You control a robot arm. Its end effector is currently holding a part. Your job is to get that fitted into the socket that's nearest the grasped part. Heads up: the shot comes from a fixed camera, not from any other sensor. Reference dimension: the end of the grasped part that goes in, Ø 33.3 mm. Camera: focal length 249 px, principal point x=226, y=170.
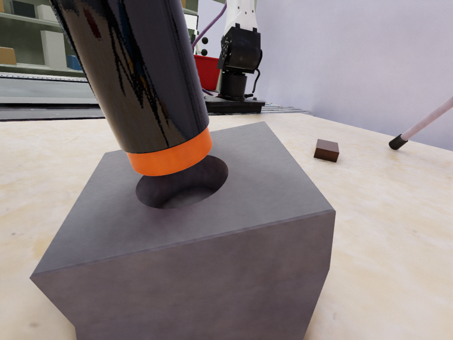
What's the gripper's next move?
Swing the part's tail end 3 deg right, pivoting on its leading end. Move the part 2 mm toward the camera. Then push it straight in.

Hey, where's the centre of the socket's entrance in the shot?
x=182, y=177

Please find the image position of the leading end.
x=173, y=154

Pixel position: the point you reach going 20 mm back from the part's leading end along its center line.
x=155, y=103

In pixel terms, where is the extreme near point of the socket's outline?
x=190, y=204

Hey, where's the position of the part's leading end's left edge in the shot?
x=133, y=167

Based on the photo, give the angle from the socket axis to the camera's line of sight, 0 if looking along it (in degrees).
59

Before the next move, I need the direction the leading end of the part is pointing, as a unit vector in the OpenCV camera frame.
[0.20, 0.83, 0.51]

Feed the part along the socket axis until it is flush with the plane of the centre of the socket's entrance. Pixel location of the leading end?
x=180, y=175

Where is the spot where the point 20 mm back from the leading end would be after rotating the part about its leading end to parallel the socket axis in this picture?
x=158, y=103
